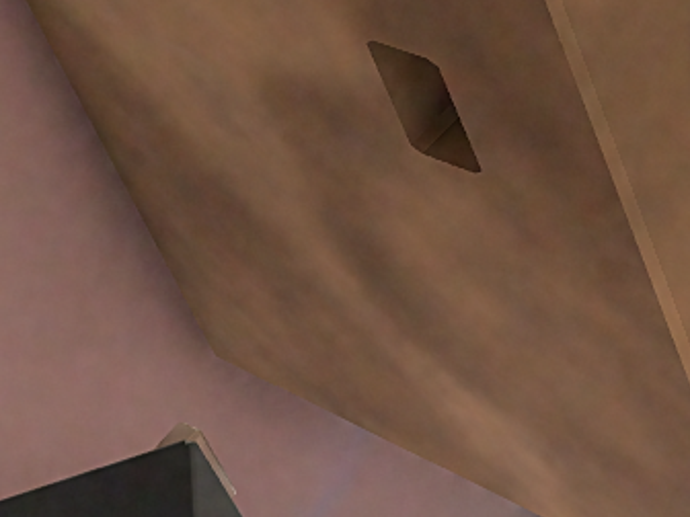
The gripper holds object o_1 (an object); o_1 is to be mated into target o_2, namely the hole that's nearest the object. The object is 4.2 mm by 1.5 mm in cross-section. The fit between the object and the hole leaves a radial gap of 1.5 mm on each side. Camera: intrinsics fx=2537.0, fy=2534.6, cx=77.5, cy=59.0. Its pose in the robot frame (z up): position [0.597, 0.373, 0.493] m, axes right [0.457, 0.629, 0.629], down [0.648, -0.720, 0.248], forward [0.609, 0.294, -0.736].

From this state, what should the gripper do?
Roll the object 3 degrees clockwise, as seen from its rear end. Shift the object 4 mm left. Then push it straight in.
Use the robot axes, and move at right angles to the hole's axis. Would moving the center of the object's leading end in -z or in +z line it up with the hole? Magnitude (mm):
-z, 3 mm
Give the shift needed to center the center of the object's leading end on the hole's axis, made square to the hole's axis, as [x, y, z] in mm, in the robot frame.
[-2.4, 0.3, -2.9]
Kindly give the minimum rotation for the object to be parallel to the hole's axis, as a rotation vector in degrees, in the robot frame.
[1, 0, 0]
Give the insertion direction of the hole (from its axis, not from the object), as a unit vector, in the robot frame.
[0.12, 0.99, 0.00]
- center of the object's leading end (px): (209, 456)
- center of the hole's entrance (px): (424, 107)
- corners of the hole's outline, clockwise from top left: (363, 37), (436, 61), (484, 176), (413, 150)
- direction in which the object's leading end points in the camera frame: [0.66, -0.64, 0.38]
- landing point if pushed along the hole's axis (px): (487, 163)
